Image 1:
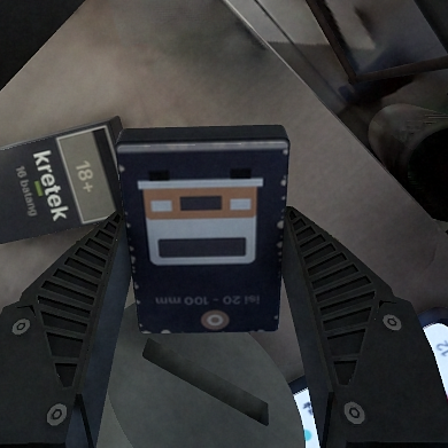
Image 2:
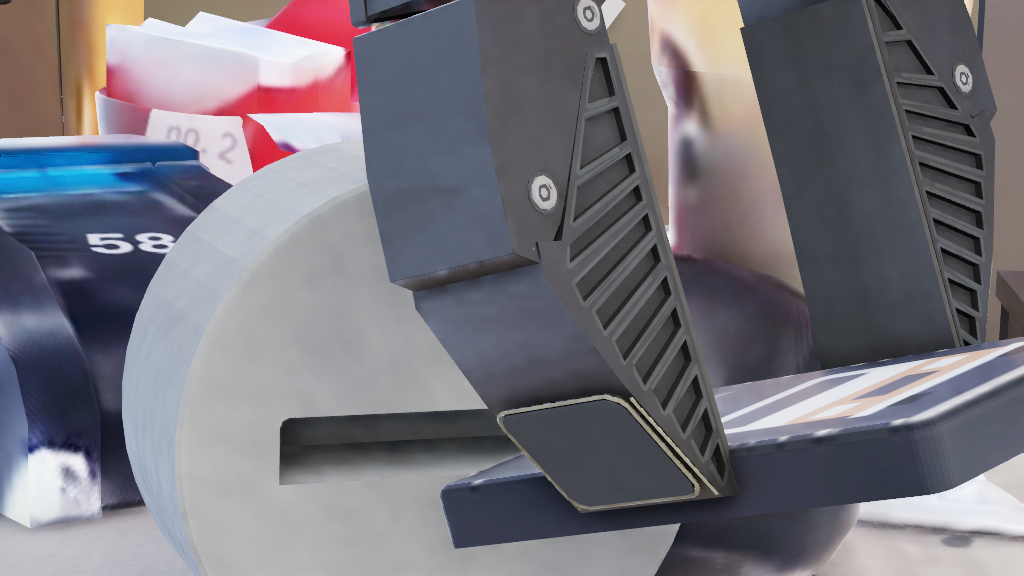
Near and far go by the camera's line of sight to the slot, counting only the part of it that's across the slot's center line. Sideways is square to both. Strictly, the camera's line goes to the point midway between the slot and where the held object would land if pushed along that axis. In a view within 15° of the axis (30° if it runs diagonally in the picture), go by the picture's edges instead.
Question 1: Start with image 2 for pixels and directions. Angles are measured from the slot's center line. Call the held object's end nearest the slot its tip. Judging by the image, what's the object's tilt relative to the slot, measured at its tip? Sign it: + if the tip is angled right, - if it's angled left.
-24.5°

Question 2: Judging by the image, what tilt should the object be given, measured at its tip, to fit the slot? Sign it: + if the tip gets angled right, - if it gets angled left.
24.5°

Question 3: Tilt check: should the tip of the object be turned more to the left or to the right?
right

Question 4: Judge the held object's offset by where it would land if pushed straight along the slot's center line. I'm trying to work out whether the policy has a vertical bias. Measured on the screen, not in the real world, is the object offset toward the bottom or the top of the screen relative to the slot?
Top

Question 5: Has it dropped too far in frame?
No

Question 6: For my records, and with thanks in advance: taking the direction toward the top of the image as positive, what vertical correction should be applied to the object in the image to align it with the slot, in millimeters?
-0.7 mm

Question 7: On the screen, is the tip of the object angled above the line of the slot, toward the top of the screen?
No

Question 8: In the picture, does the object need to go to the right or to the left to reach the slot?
It needs to go to the left.

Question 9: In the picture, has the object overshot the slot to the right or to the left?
It has overshot to the right.

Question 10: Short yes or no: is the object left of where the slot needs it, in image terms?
No

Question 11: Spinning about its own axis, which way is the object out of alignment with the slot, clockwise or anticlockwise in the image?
It's out anticlockwise.

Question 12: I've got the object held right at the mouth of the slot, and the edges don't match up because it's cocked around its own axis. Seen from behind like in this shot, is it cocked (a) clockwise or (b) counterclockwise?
b

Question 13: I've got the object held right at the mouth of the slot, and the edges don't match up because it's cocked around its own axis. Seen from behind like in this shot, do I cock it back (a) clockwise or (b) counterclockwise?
a
